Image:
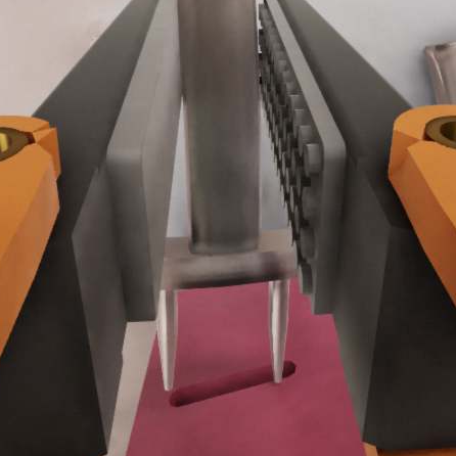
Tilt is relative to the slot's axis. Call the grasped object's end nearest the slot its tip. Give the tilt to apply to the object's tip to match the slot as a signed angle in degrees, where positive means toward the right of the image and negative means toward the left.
+12°
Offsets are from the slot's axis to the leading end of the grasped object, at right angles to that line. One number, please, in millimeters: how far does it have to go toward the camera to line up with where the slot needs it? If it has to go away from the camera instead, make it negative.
-4.6 mm
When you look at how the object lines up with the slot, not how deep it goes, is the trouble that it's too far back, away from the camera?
No
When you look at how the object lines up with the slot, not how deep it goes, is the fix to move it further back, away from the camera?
Yes
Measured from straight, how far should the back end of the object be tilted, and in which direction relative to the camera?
7°, away from the camera
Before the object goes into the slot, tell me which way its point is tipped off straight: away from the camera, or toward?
Away
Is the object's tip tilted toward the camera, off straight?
No.
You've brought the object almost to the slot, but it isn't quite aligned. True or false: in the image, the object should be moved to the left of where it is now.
False
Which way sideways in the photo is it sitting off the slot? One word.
left
